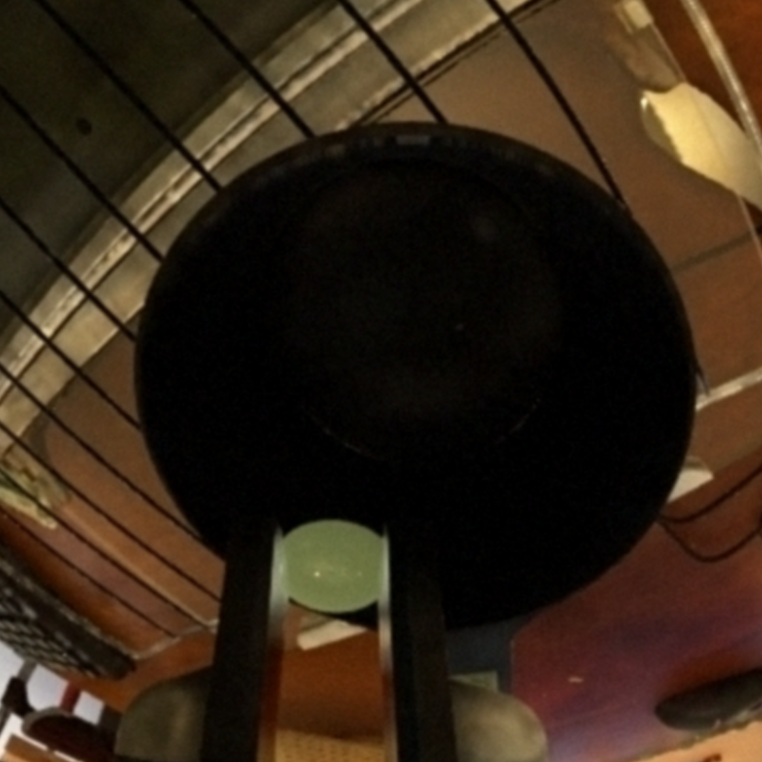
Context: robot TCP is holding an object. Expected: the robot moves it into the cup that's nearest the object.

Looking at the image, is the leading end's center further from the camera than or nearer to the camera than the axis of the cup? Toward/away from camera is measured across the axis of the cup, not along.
further
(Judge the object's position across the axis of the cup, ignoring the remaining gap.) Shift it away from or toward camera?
Toward
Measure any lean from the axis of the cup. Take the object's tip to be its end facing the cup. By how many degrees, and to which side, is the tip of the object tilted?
5° to the left
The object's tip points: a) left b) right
a
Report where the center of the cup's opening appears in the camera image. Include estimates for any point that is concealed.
[420, 467]
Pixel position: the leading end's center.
[333, 549]
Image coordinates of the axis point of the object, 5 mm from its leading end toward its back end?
[333, 574]
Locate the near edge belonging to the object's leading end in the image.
[334, 512]
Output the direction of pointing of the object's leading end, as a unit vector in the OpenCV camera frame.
[0.01, -0.54, 0.84]
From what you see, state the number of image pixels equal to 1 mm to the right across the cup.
7.0
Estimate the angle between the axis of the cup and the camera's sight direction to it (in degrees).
43°
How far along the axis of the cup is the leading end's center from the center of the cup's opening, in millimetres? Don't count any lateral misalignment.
2 mm
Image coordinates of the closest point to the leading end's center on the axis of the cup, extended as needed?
[421, 478]
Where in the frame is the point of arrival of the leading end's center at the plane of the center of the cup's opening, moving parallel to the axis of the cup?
[335, 539]
